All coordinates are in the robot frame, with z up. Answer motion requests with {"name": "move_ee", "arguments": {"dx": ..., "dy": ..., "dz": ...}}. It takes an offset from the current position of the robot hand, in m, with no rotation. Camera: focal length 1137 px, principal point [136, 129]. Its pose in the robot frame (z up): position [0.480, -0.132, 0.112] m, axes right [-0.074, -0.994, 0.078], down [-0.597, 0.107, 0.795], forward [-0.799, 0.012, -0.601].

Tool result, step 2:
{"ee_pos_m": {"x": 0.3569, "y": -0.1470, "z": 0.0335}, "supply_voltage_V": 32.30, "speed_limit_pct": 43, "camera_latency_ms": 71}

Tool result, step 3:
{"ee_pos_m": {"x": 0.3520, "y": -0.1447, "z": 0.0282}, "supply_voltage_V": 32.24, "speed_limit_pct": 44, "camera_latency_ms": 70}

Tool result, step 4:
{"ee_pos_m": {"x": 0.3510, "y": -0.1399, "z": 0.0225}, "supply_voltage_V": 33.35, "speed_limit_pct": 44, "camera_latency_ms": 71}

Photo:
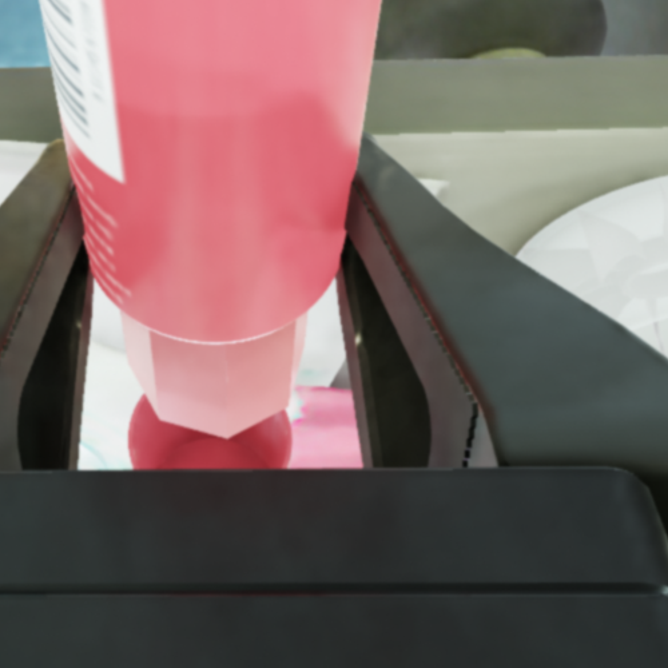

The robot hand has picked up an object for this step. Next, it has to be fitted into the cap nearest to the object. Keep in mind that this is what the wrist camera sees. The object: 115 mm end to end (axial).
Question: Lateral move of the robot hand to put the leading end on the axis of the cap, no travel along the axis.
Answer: {"name": "move_ee", "arguments": {"dx": -0.0005, "dy": 0.0013, "dz": -0.0114}}
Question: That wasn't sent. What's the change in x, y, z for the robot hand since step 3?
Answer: {"x": -0.0010, "y": 0.0048, "z": -0.0057}
